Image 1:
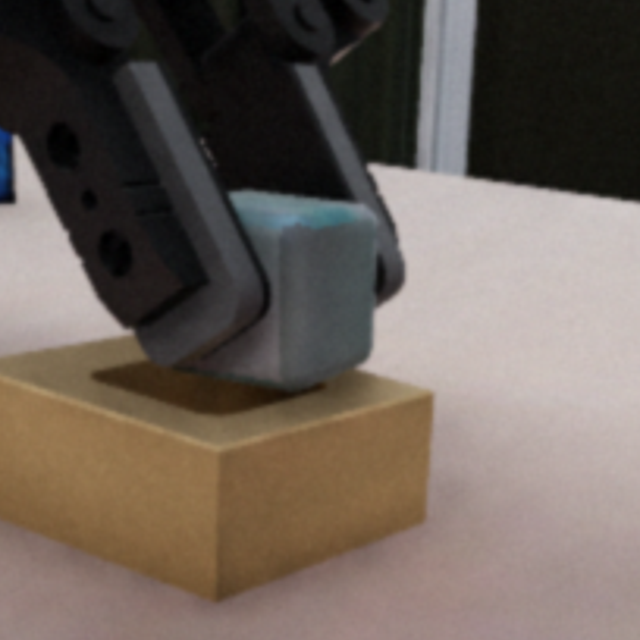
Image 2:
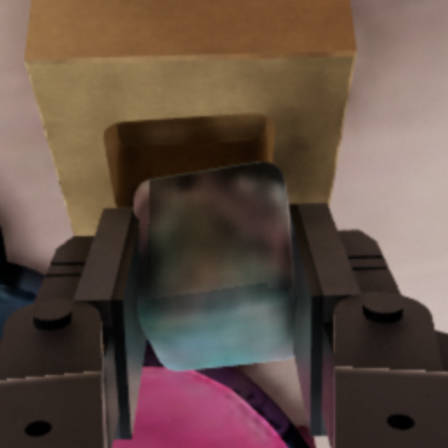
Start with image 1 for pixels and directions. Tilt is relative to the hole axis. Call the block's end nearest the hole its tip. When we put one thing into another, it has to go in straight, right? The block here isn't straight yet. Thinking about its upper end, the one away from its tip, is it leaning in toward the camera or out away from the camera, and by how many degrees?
Out away from the camera, 2 degrees.
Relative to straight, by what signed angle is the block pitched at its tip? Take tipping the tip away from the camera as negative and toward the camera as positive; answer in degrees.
+2°
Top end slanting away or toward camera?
away
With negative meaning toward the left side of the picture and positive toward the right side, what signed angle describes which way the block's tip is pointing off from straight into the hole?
+2°
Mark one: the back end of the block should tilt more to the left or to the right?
right
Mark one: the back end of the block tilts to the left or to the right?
left
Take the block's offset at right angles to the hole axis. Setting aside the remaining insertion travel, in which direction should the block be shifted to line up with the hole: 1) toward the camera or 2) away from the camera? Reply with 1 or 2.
2
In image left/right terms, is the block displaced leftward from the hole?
No
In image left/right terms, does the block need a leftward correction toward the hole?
Yes
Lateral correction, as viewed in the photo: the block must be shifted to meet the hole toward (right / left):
Left
